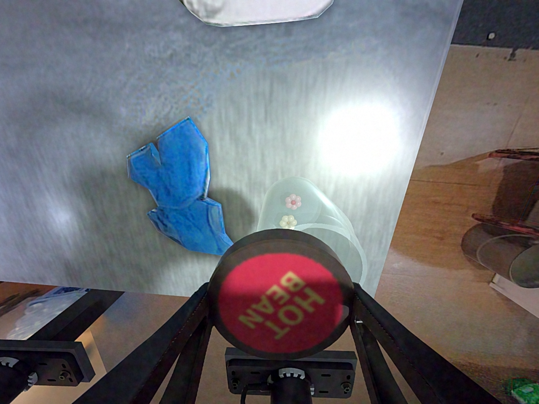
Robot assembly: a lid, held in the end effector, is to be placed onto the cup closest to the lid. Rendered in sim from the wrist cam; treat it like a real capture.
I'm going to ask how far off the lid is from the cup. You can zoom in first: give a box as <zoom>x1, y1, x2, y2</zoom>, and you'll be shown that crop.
<zoom>150, 84, 470, 404</zoom>
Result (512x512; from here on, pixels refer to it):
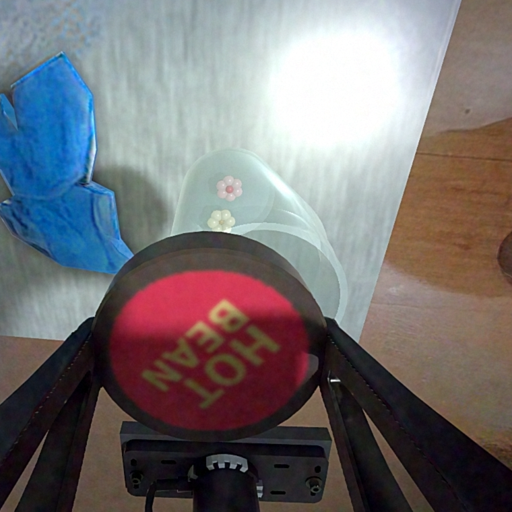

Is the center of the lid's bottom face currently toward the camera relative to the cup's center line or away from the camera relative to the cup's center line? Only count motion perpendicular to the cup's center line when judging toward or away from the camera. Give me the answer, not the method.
Away

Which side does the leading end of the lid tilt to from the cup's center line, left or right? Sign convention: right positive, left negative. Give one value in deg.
-1

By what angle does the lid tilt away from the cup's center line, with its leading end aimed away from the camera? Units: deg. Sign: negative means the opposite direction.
1
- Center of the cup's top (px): [258, 302]
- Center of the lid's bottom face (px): [207, 328]
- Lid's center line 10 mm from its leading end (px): [207, 353]
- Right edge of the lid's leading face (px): [315, 317]
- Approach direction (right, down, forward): [0.04, -0.30, 0.95]
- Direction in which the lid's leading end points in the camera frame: [0.03, -0.28, 0.96]
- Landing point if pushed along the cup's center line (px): [206, 316]
